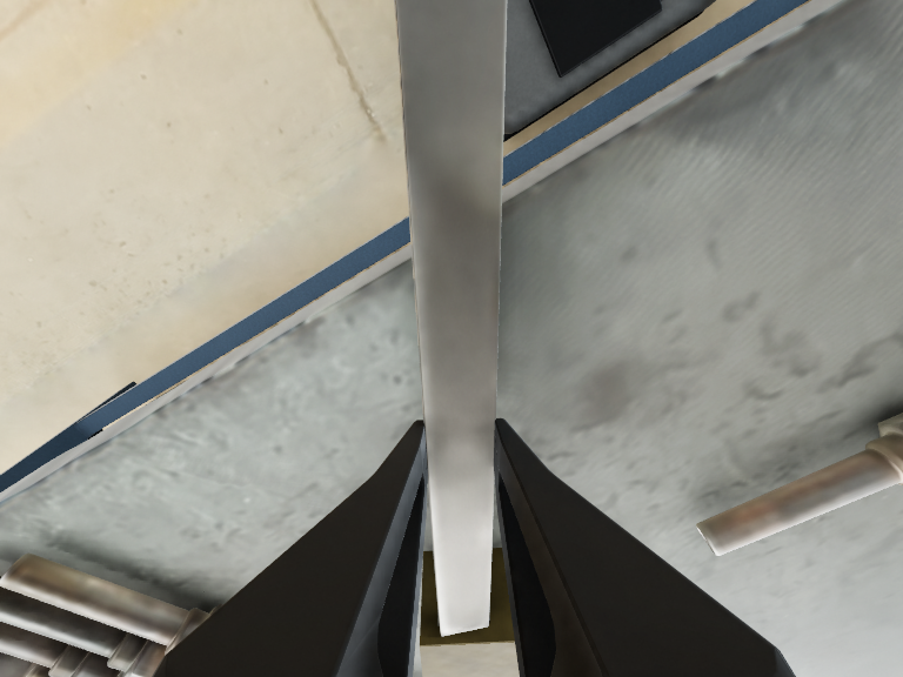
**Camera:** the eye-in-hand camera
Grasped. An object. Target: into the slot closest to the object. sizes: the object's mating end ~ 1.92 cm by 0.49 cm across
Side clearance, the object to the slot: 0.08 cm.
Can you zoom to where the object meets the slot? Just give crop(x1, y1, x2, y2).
crop(360, 477, 560, 677)
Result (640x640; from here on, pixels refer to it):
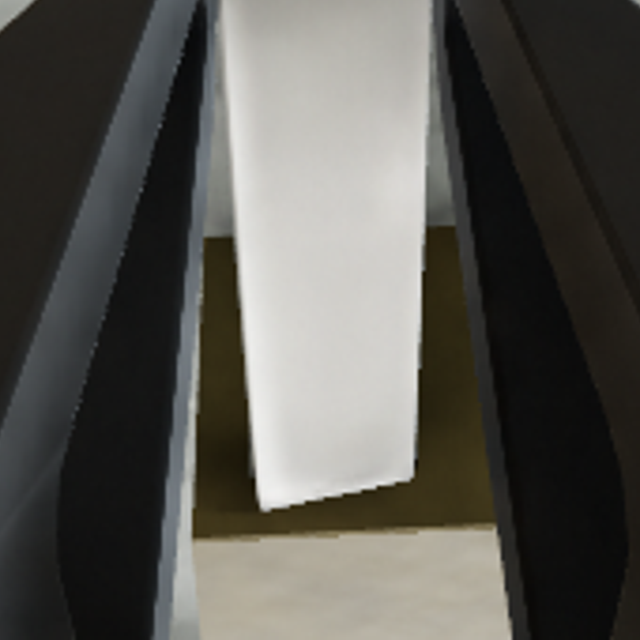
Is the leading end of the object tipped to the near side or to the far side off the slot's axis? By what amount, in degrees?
0 degrees
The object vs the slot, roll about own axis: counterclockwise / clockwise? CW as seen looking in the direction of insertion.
Counterclockwise
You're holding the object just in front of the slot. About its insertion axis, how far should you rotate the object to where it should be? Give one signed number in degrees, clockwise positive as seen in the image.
+8°
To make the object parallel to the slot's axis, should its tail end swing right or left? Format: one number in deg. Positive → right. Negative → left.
0
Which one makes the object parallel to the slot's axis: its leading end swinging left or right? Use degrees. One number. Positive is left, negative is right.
0
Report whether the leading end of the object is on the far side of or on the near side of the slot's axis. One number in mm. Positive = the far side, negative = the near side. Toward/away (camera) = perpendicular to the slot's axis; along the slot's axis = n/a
-3
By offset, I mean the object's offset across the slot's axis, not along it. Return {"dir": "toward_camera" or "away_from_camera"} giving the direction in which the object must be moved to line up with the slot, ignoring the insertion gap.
{"dir": "away_from_camera"}
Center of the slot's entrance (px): (332, 444)
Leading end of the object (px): (333, 475)
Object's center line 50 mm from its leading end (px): (326, 191)
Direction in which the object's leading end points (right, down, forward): [0.03, 0.91, 0.41]
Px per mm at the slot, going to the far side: 8.7
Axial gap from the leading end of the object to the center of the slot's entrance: 0 mm
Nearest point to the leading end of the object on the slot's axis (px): (332, 444)
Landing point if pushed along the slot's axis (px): (333, 475)
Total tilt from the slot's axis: 0 degrees
